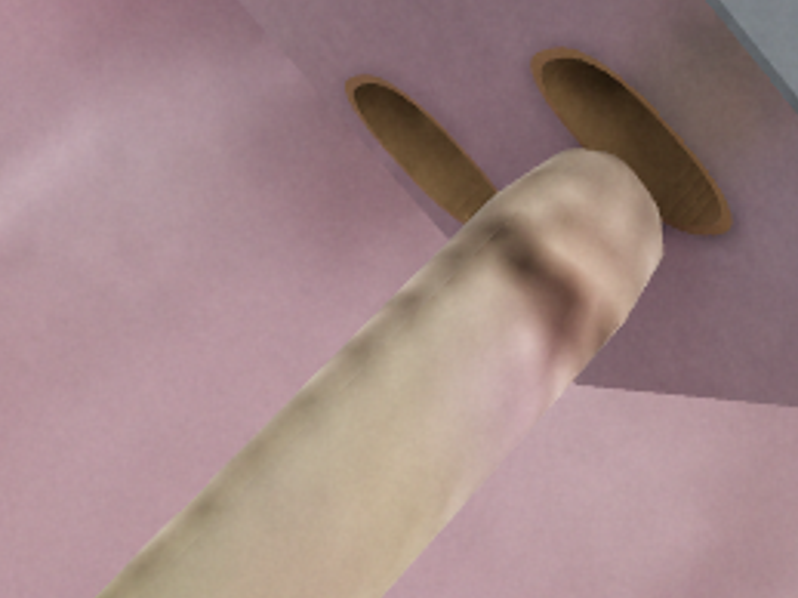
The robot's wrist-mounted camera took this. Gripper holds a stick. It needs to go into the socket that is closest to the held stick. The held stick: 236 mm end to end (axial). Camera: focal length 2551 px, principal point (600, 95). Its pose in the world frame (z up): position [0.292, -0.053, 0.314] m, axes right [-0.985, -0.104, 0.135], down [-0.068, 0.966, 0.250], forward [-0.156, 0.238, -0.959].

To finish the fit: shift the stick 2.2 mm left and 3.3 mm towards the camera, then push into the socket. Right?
Not yet. Tilt the stick's rear end 14.5 deg away from the camera, pivoting on its leading end. Then make that move, and guide it straight in.
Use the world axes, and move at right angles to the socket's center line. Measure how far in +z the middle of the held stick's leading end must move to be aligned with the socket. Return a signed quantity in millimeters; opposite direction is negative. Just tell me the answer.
+2.2
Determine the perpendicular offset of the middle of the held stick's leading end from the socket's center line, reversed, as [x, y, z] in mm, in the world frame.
[1.4, -3.0, 2.2]
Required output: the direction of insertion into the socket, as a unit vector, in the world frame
[-0.63, -0.63, -0.46]
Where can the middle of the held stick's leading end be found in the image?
(622, 192)
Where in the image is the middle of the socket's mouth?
(630, 143)
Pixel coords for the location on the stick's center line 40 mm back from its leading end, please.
(321, 512)
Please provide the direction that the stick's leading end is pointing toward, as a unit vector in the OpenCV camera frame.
[0.56, -0.57, 0.61]
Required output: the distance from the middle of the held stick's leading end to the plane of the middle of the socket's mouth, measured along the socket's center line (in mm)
2.4 mm
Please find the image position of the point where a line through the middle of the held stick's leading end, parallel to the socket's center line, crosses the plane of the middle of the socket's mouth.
(639, 172)
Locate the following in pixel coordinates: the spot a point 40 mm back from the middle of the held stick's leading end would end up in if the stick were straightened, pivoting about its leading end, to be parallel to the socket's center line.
(301, 553)
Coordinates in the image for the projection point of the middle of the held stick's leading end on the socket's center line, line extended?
(612, 163)
